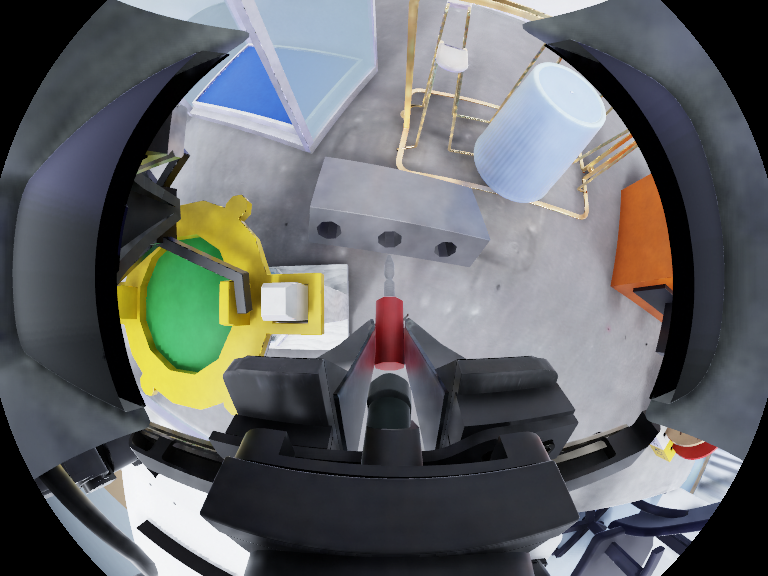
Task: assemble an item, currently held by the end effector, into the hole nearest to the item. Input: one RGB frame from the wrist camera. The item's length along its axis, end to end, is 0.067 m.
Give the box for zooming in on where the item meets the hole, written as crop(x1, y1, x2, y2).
crop(270, 170, 450, 350)
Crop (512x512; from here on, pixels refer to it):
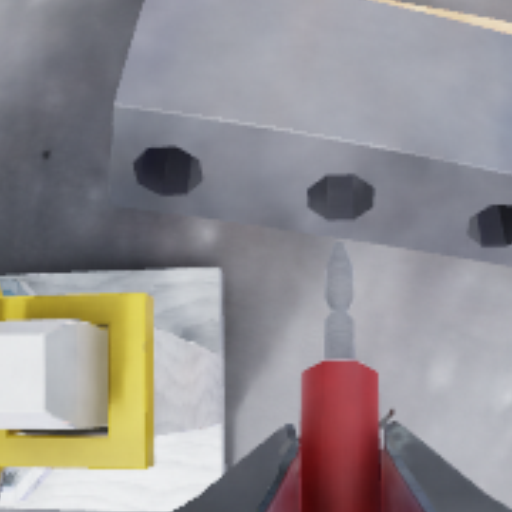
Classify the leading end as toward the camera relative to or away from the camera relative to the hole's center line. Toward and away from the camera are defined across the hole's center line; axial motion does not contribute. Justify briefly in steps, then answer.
Leading end at [339, 245], hole at [340, 198]
Gap along the axis ≈ 18.4 mm
Pushed straight in, it lands at [337, 183]
Its miss has a component of 15.3 px toward the camera
Scale that way ≈ 3.07 px/mm
Offset = 15.3 / 3.07 = 5.0 mm
Final answer: Toward
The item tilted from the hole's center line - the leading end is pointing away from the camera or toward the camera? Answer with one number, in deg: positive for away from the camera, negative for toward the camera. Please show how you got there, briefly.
If it were straight, the item would be seen about 50° from end-on
It's seen about 50° from end-on
Its back end leans 50 - 50 = 0°
Final answer: 0
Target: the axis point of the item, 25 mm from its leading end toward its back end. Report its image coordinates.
[339, 346]
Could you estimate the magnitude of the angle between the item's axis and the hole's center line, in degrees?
1
